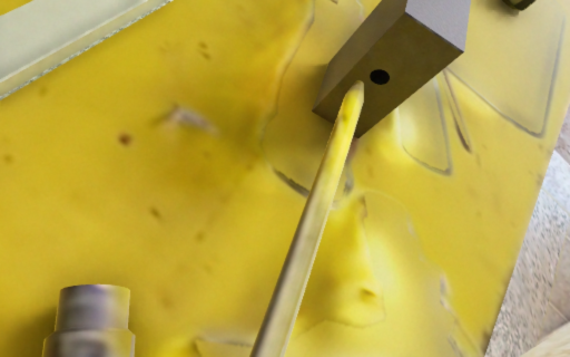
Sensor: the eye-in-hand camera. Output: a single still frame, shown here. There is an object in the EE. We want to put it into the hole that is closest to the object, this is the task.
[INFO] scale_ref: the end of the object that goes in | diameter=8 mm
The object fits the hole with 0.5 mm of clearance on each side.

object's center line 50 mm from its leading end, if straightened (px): [331, 178]
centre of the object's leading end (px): [359, 84]
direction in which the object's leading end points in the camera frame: [0.30, -0.69, 0.66]

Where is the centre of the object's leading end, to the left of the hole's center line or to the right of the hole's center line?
left

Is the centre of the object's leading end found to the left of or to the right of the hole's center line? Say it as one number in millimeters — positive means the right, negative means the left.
-7.8
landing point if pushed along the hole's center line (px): [366, 59]
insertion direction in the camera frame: [0.29, -0.80, 0.53]
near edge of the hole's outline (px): [381, 69]
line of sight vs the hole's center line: 43°

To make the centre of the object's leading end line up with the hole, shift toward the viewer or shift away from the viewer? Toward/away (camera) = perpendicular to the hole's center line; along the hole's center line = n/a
away

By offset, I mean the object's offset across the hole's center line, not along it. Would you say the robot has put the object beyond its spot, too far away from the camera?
No
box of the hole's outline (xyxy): [369, 69, 389, 84]
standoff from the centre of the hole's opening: 15.6 mm
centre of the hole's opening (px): [379, 77]

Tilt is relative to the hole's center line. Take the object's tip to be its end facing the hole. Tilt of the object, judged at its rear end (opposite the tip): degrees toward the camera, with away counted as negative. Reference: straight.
10°

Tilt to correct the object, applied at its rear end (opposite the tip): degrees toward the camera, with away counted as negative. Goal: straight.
-10°
